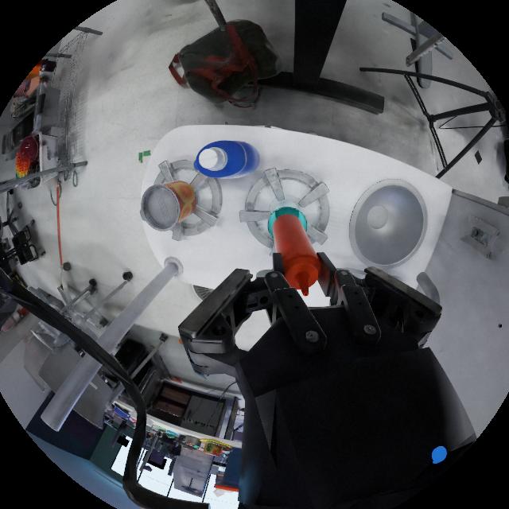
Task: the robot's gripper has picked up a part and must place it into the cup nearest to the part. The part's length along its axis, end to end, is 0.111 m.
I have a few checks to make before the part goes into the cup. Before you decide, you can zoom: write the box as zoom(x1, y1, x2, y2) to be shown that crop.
zoom(210, 160, 350, 300)
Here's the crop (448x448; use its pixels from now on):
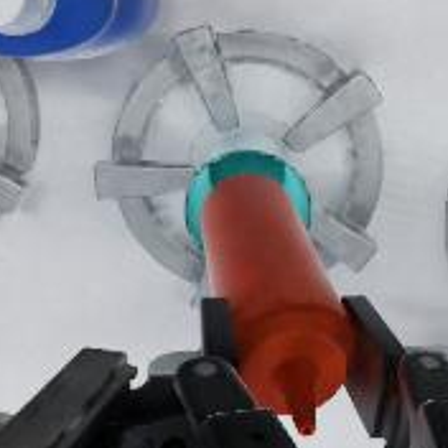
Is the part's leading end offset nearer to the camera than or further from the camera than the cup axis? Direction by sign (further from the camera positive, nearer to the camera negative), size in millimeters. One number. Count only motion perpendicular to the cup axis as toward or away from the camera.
0.3
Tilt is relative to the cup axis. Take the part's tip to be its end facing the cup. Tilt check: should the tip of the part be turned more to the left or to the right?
right
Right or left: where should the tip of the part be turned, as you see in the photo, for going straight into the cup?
right
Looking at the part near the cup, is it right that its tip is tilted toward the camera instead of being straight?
Yes
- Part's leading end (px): [247, 217]
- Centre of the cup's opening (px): [248, 212]
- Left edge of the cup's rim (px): [186, 214]
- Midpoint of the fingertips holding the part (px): [281, 328]
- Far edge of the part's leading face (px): [247, 259]
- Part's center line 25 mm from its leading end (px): [257, 249]
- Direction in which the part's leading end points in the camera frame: [0.01, -0.53, 0.85]
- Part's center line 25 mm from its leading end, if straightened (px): [248, 241]
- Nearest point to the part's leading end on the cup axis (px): [248, 216]
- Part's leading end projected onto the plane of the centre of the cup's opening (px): [247, 213]
